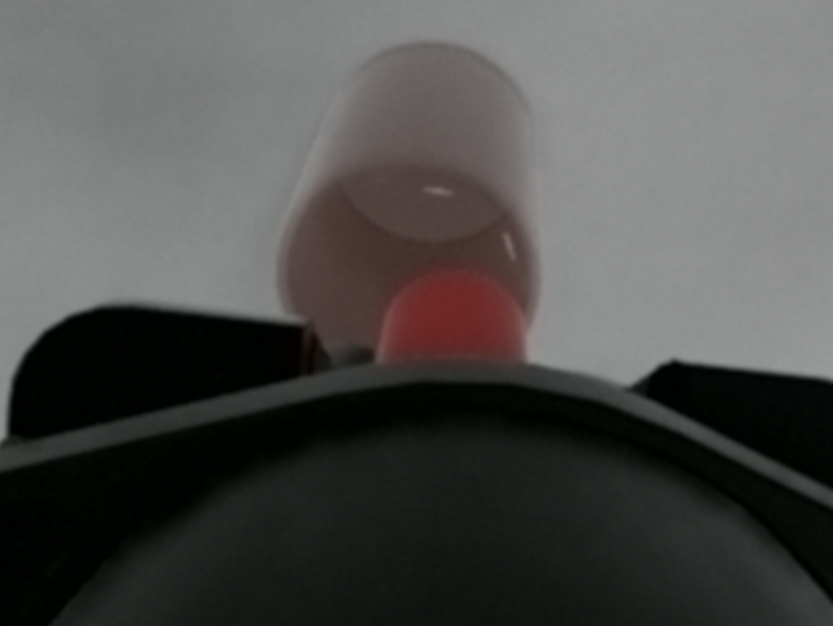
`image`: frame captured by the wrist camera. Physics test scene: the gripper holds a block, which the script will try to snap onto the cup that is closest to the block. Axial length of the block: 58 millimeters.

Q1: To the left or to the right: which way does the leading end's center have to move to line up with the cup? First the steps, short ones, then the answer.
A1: Leading end at (455, 332), cup at (406, 297)
Gap along the axis ≈ 17.6 mm
Pushed straight on, it lands at (457, 288)
Its miss has a component of 50.3 px to the right
Scale that way ≈ 4.61 px/mm
Offset = 50.3 / 4.61 = 10.9 mm
Answer: Left
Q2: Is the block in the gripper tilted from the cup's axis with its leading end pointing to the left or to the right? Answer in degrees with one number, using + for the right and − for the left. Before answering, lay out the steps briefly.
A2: Leading end at (455, 332)
10 mm back along its center line: (453, 359)
If it were straight, that would be at (453, 360)
The difference has a component of 0.0 px to the left
At about 5.32 px/mm, that's 0.0 / 5.32 = 0.0 mm
Its back end leans asin(0.0 / 10) = 0° that way
Answer: 0
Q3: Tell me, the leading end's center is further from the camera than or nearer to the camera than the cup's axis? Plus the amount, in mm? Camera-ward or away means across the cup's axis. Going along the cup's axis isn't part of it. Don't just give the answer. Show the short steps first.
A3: Leading end at (455, 332), cup at (406, 297)
Gap along the axis ≈ 17.6 mm
Pushed straight on, it lands at (457, 288)
Its miss has a component of 14.6 px nearer to the camera
Scale that way ≈ 4.0 px/mm
Offset = 14.6 / 4.0 = 3.6 mm
Answer: Nearer, 3.6 mm
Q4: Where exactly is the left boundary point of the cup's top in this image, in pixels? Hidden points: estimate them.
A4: (279, 282)
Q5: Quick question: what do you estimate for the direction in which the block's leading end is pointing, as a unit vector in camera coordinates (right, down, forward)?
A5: [0.03, -0.50, 0.87]
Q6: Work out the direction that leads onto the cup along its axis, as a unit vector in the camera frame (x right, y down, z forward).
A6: [0.03, -0.51, 0.86]
